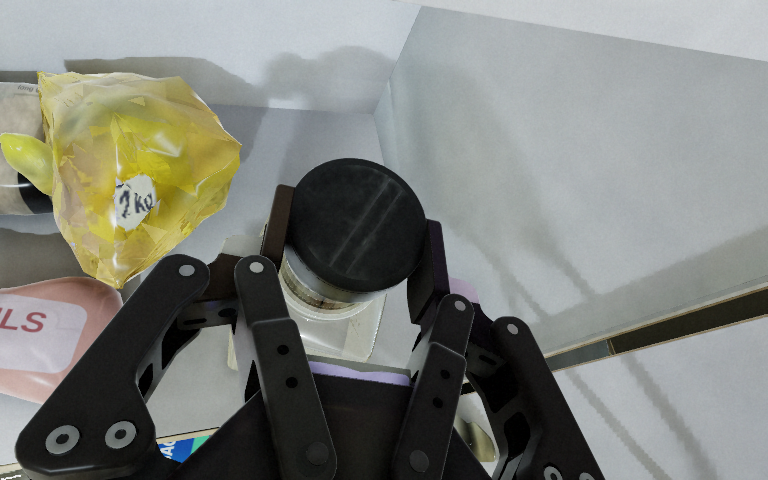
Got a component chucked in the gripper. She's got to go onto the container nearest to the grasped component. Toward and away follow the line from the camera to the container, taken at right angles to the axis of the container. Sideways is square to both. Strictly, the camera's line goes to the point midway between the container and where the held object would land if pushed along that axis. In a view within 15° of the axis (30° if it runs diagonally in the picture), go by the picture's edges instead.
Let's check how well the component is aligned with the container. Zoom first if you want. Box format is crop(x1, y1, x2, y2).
crop(210, 180, 440, 410)
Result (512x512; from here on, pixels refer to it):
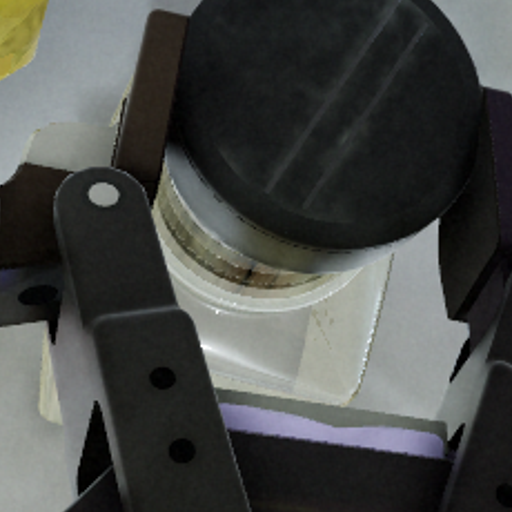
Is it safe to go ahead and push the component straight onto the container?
Not yet. Tilt the component's top 4 deg away from the camera, pivoting on its bottom. Move the component 2.3 mm left and 3.1 mm away from the camera. Then slide it straight on.
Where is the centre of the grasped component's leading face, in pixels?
(309, 130)
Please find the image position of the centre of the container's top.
(280, 156)
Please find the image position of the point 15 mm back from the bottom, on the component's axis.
(330, 99)
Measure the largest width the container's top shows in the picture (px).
239 px
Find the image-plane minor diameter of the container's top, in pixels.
212 px
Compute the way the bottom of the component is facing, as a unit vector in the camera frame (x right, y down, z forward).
[-0.31, 0.35, 0.88]
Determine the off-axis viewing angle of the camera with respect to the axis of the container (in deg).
27 deg
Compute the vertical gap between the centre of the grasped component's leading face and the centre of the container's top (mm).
21.1 mm
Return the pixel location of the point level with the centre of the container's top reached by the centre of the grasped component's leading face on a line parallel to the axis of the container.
(284, 173)
